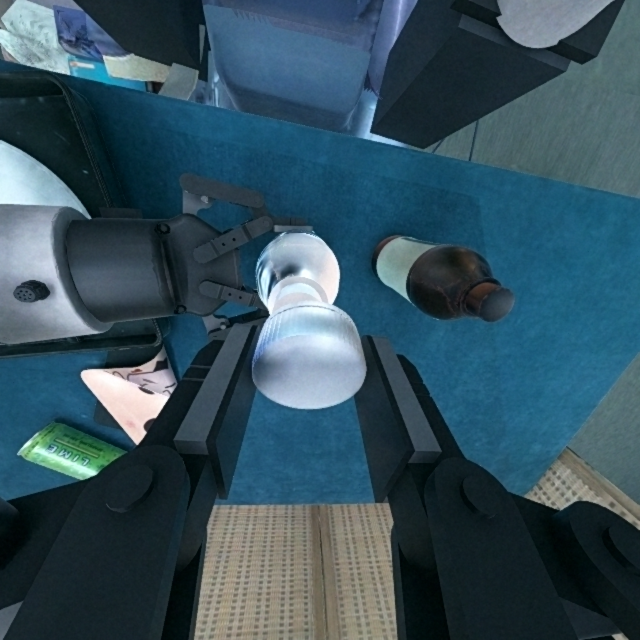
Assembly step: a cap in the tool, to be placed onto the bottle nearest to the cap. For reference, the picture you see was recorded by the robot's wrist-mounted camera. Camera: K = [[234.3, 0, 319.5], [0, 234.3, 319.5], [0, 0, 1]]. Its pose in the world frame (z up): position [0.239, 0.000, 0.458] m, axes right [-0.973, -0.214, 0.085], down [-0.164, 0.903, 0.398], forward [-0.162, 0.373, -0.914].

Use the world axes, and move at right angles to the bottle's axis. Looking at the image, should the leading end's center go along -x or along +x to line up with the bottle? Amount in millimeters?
2.7 mm +x

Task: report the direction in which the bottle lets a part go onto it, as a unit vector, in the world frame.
[0.00, 0.00, -1.00]

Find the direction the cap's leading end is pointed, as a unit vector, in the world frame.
[-0.01, -0.27, -0.96]

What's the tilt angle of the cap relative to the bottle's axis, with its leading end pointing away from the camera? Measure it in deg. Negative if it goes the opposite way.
-15

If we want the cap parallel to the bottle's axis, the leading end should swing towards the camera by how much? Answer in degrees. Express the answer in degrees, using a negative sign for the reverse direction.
-15

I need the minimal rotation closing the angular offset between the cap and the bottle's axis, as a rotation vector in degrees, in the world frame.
[16, 0, 0]

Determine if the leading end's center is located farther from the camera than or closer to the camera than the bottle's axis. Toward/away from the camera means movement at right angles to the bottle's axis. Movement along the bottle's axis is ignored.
Closer

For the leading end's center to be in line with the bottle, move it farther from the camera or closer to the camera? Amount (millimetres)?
5.2 mm farther

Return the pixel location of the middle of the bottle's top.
[298, 318]

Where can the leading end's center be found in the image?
[309, 339]

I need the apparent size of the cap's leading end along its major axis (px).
96

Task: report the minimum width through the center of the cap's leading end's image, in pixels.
70

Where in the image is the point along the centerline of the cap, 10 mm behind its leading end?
[309, 361]

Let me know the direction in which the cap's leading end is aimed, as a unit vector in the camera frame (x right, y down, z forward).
[-0.02, -0.63, 0.78]

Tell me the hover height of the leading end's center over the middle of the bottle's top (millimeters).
31.1

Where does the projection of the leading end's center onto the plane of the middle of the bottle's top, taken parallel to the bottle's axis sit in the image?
[306, 307]
